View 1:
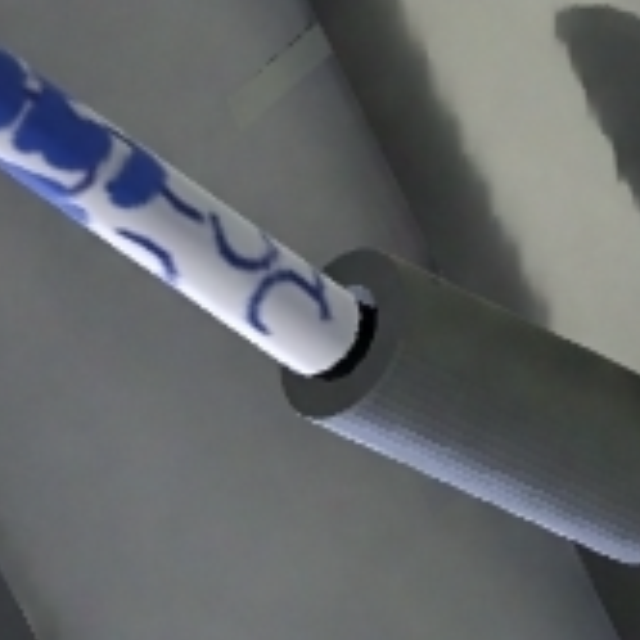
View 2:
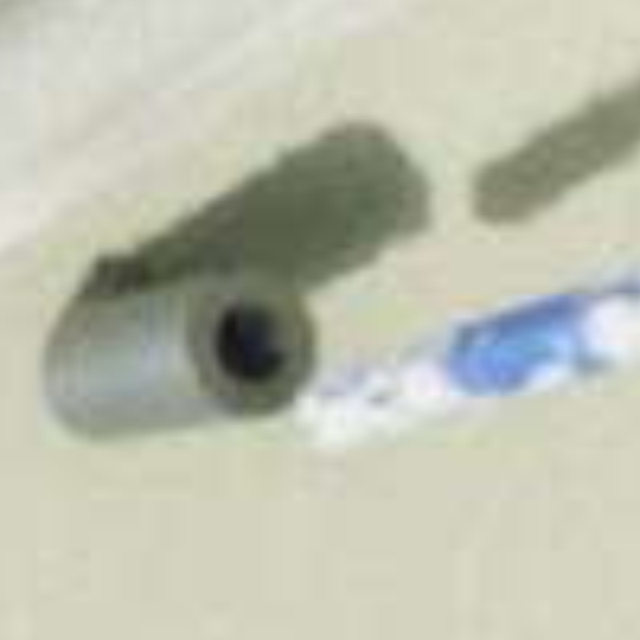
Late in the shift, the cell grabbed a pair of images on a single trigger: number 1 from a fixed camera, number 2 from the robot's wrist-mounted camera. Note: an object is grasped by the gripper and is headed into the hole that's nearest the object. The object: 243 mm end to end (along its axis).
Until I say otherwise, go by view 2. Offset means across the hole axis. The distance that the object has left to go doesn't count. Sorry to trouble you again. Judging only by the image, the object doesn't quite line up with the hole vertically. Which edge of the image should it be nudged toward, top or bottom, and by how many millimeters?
Top, 7.5 mm
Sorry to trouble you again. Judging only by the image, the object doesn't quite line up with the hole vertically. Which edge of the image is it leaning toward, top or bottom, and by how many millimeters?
Bottom, 7.5 mm
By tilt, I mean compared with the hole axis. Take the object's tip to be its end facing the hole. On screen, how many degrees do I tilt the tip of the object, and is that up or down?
5°, up
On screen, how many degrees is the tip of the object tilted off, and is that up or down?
5°, down
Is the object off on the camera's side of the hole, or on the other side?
the other side
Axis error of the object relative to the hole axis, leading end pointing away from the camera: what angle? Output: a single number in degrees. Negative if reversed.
-7
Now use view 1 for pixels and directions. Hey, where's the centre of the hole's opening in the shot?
[342, 333]
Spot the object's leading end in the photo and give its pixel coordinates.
[330, 338]
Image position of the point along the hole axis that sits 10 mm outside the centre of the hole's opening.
[246, 288]
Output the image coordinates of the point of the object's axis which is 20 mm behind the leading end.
[148, 210]
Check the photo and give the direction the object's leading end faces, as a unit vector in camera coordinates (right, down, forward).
[0.68, 0.48, 0.55]
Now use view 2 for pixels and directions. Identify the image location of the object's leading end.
[324, 412]
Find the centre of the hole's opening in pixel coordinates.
[252, 343]
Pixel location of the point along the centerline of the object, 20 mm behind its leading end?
[451, 373]
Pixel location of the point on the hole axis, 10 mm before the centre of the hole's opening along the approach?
[301, 332]
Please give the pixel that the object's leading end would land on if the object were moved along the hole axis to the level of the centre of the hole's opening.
[291, 417]
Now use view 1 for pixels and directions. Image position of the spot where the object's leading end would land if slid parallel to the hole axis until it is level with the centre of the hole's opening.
[395, 368]
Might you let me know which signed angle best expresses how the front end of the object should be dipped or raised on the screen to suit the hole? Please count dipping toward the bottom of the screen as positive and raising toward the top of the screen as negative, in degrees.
-8°
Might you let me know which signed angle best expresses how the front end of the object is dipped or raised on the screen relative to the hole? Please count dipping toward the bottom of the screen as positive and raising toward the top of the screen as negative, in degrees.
+8°
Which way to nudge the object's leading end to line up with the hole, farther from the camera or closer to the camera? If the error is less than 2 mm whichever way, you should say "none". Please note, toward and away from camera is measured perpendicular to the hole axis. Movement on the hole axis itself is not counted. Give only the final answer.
farther
